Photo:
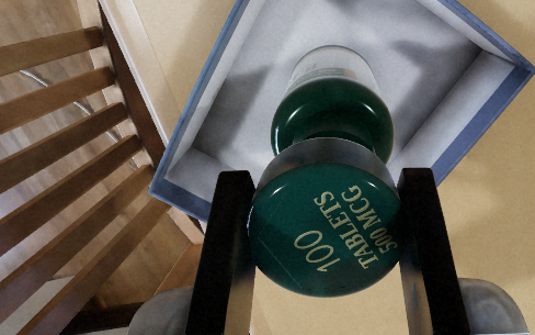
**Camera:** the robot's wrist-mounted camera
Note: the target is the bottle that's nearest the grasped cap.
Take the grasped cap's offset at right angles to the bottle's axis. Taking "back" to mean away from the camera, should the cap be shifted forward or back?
back
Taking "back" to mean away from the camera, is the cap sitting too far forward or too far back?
too far forward
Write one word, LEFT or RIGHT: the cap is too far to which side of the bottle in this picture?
LEFT
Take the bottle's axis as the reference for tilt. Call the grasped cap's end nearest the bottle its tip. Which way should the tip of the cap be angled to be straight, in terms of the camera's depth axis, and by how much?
Toward the camera, 2°
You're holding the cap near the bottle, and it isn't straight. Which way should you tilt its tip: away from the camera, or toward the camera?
toward
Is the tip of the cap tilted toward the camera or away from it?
away
